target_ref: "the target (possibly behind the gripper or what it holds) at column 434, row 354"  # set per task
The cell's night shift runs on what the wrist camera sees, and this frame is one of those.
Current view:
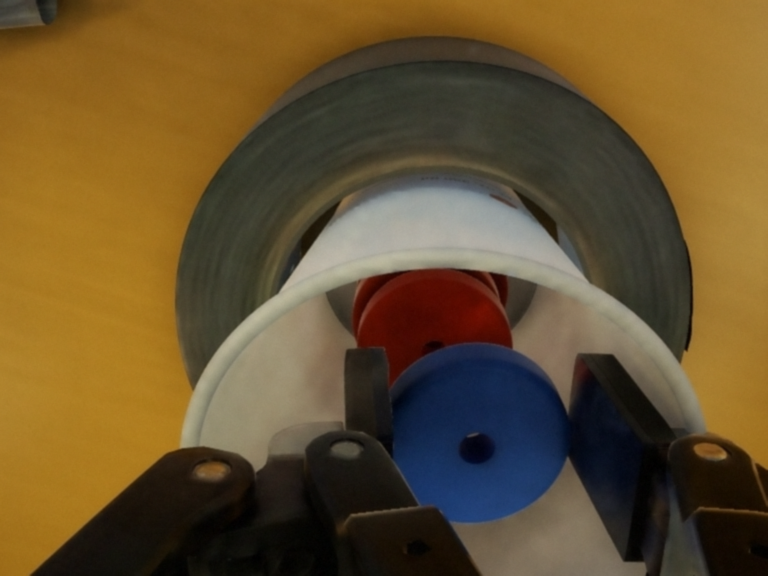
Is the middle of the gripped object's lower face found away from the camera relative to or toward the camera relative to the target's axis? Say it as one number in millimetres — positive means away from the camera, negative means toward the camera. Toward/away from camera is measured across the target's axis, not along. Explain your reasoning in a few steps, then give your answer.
Leading end at (469, 421), target at (434, 354)
Gap along the axis ≈ 31.4 mm
Pushed straight on, it lands at (461, 348)
Its miss has a component of 3.1 px toward the camera
Scale that way ≈ 3.76 px/mm
Offset = 3.1 / 3.76 = 0.8 mm
So: -0.8

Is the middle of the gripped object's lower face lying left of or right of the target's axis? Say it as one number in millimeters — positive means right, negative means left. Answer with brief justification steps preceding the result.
Leading end at (469, 421), target at (434, 354)
Gap along the axis ≈ 31.4 mm
Pushed straight on, it lands at (461, 348)
Its miss has a component of 26.6 px right
Scale that way ≈ 4.26 px/mm
Offset = 26.6 / 4.26 = 6.2 mm
So: 6.2

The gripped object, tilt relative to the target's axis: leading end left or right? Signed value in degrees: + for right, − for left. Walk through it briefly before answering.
Leading end at (469, 421)
10 mm back along its center line: (476, 449)
If it were straight, that would be at (472, 449)
The difference has a component of 4.0 px right
At about 5.25 px/mm, that's 4.0 / 5.25 = 0.8 mm
Its back end leans asin(0.8 / 10) = 5° that way, so its leading end points left
So: -5
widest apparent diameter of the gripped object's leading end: 183 px
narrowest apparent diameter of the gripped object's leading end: 155 px
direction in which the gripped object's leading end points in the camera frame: [-0.05, -0.39, 0.92]
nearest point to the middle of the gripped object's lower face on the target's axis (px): (439, 427)
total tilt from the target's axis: 4 degrees
